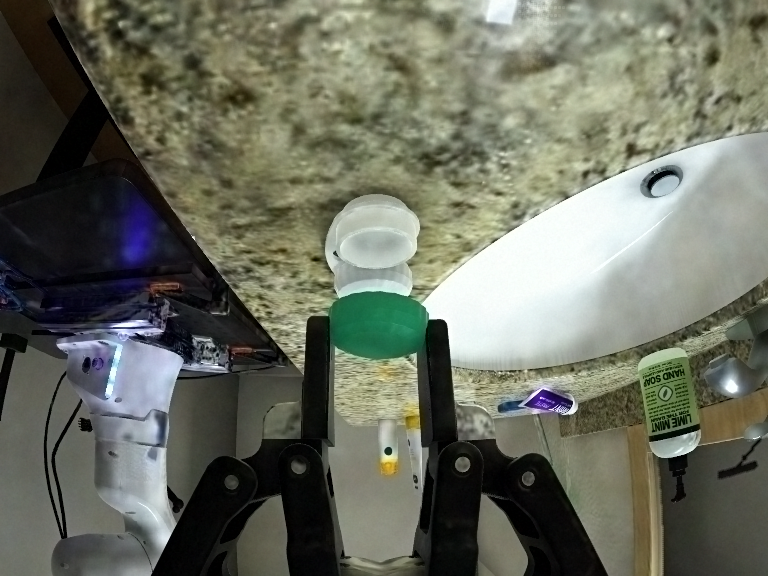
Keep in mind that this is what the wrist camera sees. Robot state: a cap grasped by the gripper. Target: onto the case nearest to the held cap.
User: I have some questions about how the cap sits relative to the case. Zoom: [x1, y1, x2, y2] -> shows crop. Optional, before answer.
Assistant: [310, 200, 480, 370]
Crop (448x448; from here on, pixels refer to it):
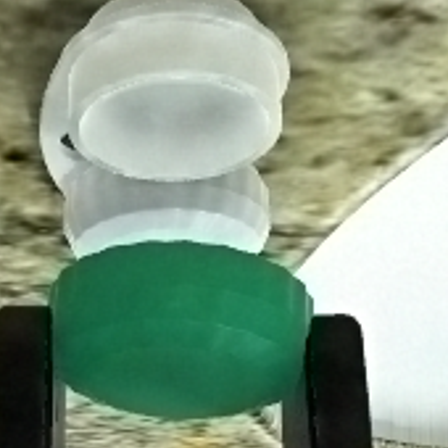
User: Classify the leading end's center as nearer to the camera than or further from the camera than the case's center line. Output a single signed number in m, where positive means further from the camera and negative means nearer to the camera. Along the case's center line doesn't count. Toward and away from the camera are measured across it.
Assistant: 0.004
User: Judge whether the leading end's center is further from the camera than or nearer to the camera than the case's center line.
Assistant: further
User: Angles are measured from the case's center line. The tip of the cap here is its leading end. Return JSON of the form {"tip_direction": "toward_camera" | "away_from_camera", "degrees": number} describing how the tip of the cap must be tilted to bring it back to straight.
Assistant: {"tip_direction": "toward_camera", "degrees": 6}
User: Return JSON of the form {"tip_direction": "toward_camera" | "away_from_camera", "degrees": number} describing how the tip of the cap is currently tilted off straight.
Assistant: {"tip_direction": "away_from_camera", "degrees": 6}
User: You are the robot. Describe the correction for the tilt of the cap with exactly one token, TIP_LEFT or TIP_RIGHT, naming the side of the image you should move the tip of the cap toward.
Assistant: TIP_LEFT
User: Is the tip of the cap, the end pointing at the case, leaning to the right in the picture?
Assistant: Yes
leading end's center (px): (181, 306)
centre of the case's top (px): (175, 131)
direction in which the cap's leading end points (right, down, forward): [0.04, -0.85, 0.52]
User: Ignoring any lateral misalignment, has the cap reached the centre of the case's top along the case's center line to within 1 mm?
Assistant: no
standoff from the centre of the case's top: 0.022 m
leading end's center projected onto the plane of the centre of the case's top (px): (176, 147)
